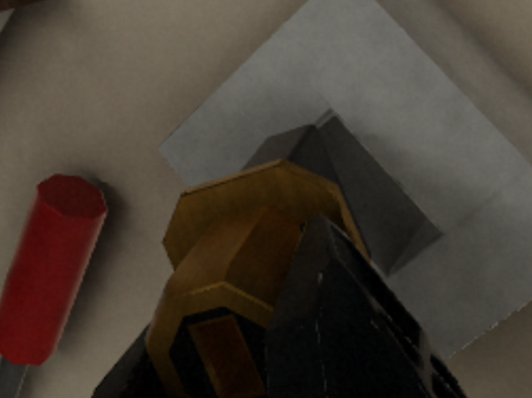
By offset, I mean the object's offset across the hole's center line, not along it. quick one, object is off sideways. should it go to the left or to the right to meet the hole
to the right

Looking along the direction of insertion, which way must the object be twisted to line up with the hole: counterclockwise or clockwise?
counterclockwise

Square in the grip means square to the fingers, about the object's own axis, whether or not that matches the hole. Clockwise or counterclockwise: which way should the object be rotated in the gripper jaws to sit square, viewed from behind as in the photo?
Counterclockwise

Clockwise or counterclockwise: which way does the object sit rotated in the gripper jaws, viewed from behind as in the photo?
Clockwise

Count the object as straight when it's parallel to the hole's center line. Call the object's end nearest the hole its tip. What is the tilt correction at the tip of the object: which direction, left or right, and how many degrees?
Right, 7°

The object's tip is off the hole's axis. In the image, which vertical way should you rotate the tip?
Down

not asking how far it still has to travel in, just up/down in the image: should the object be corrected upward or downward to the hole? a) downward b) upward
a

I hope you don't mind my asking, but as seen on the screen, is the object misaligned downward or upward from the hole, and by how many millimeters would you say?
Upward, 5 mm

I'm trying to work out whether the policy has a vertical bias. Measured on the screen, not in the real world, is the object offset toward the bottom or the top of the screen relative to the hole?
Top
